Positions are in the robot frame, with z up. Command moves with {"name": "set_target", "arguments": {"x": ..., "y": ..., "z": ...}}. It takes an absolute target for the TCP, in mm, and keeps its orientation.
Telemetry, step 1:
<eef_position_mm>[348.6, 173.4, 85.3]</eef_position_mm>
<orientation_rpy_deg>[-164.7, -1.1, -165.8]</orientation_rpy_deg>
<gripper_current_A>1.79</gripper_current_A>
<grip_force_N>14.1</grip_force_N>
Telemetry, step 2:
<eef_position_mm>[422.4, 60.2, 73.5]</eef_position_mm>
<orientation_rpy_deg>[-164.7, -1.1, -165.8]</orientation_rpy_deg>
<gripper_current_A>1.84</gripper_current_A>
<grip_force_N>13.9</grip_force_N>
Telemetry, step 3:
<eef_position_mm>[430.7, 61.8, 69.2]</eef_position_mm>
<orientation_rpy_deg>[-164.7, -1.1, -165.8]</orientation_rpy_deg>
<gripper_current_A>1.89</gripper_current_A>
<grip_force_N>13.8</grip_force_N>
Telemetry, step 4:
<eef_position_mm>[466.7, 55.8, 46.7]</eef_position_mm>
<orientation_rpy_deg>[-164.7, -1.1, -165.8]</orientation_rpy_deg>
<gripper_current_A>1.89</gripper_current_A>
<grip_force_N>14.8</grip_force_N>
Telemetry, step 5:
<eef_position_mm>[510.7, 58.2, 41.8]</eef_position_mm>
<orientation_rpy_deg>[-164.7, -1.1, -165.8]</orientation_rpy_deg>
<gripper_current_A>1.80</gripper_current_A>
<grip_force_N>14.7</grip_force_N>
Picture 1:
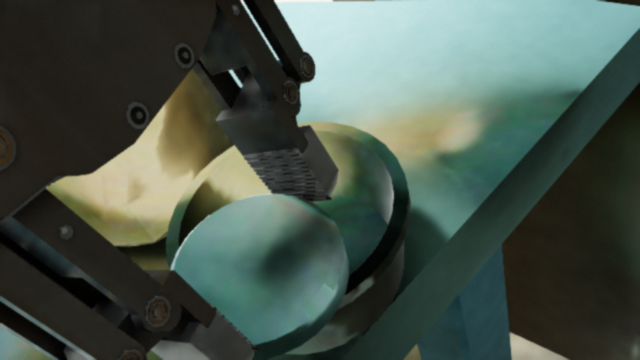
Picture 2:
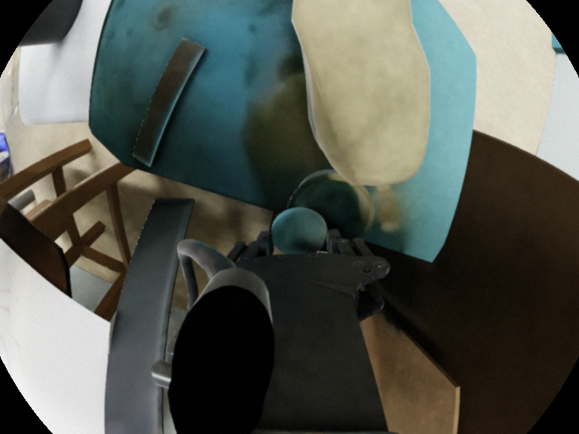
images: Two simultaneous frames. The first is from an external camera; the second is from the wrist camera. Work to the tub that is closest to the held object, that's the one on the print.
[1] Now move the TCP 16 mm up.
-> {"name": "set_target", "arguments": {"x": 510.7, "y": 58.2, "z": 57.8}}

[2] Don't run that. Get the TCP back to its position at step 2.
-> {"name": "set_target", "arguments": {"x": 422.4, "y": 60.2, "z": 73.5}}
